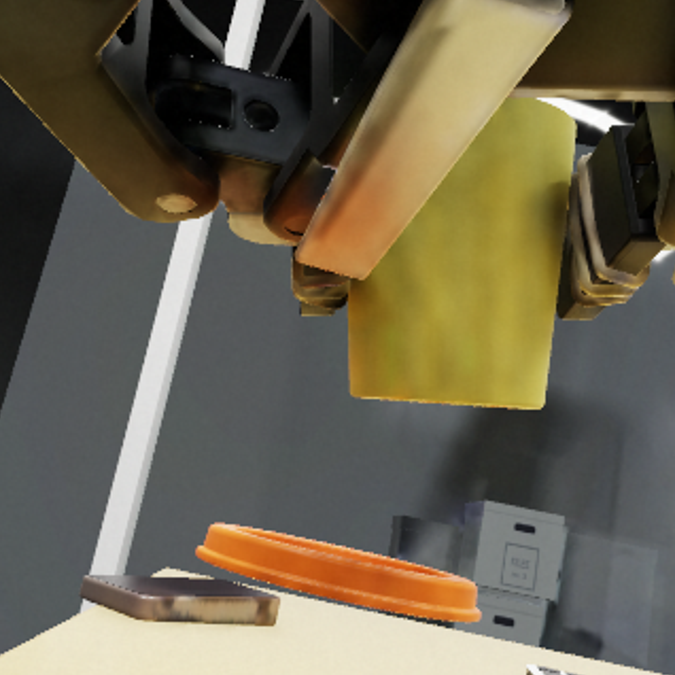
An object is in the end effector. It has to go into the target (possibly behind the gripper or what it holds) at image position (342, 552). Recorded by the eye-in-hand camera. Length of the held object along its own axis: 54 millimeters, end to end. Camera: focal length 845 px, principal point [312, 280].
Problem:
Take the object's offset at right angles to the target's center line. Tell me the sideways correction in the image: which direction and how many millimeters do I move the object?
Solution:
Left, 13.9 mm
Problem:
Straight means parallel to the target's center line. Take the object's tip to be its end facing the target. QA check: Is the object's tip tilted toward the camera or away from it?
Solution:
The tip is tilted 7.5° away from the camera.
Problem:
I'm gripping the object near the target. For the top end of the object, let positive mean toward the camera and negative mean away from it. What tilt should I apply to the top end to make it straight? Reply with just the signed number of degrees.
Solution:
-7.5
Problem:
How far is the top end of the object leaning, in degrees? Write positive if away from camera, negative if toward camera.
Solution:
-7.5°
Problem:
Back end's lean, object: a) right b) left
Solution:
b
